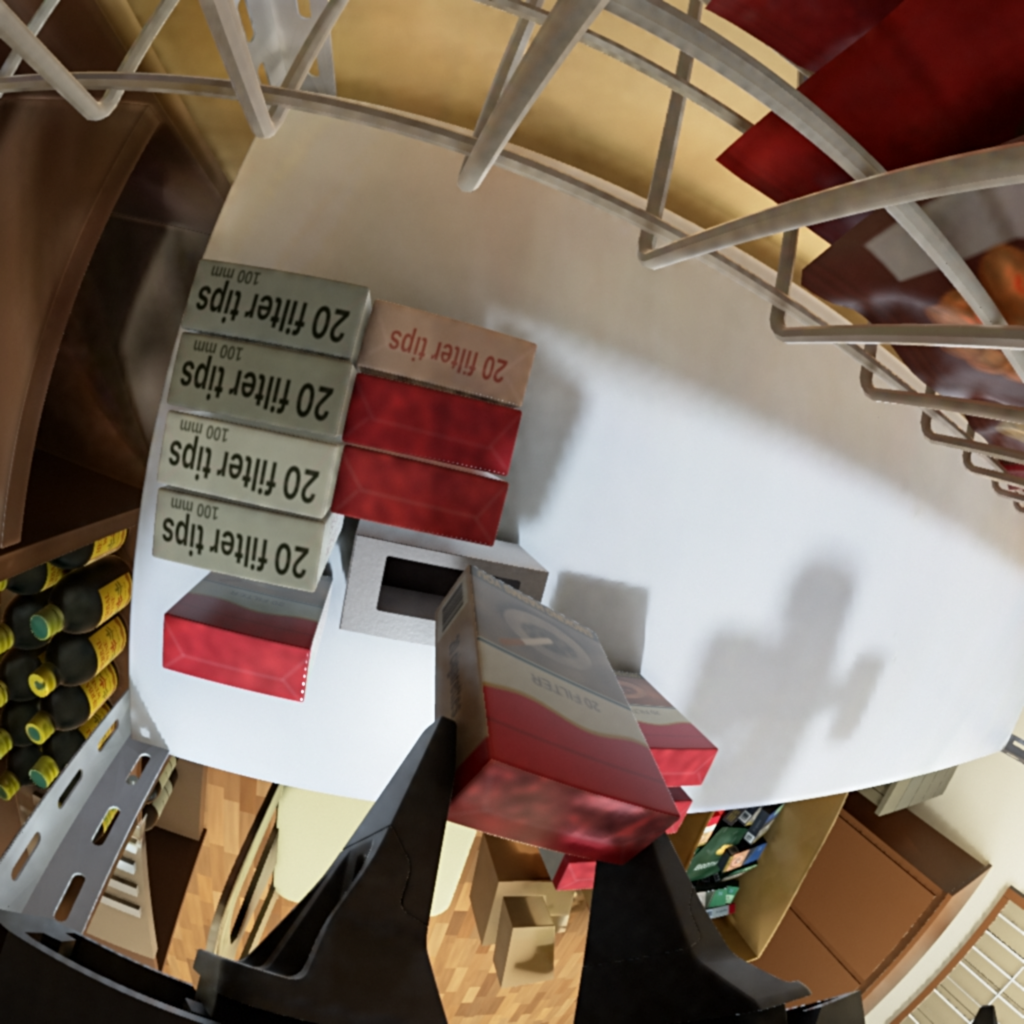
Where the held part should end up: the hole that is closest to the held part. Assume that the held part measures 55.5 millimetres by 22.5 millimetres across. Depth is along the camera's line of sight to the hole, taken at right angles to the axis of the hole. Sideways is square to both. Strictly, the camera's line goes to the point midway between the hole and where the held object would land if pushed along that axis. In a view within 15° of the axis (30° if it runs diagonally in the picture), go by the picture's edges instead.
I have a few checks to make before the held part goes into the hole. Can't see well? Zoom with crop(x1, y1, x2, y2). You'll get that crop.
crop(250, 480, 780, 1010)
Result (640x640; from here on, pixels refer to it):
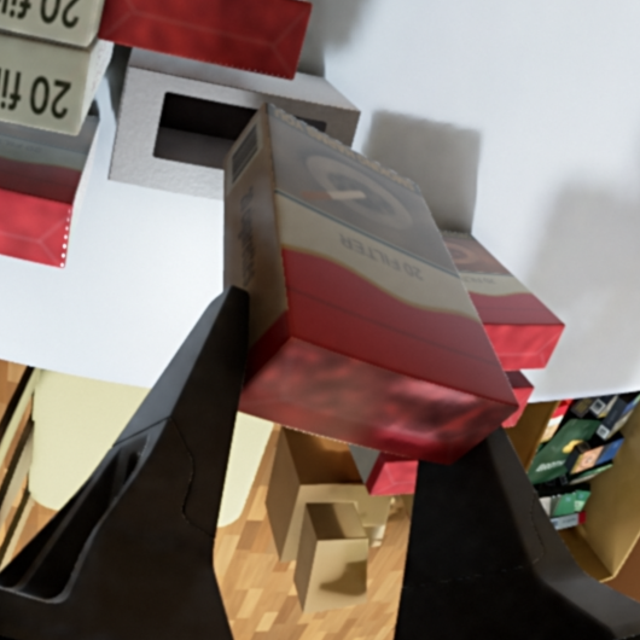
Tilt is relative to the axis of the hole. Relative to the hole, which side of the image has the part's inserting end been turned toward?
Right
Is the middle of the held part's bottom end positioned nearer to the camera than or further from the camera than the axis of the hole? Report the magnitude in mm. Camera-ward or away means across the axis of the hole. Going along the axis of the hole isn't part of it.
9 mm further
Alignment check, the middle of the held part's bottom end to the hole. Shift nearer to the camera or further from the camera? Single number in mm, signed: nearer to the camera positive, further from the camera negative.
9
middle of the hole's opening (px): (240, 140)
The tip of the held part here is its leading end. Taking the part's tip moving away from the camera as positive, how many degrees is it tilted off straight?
-7°
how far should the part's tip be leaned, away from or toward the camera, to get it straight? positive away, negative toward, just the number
+7°
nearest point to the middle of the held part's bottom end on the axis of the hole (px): (254, 176)
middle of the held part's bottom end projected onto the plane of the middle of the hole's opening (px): (299, 137)
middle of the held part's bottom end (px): (323, 172)
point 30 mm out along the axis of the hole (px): (252, 172)
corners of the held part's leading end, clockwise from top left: (264, 99), (417, 183), (374, 234), (222, 159)
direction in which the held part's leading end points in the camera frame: [-0.12, -0.34, 0.93]
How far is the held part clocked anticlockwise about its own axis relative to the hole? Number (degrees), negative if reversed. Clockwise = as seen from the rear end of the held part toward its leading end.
-18
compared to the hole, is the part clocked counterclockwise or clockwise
clockwise
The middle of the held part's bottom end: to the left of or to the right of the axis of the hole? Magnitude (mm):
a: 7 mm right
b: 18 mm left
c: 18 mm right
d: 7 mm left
c
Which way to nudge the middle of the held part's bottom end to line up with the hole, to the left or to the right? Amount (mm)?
18 mm left
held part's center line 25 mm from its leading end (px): (335, 222)
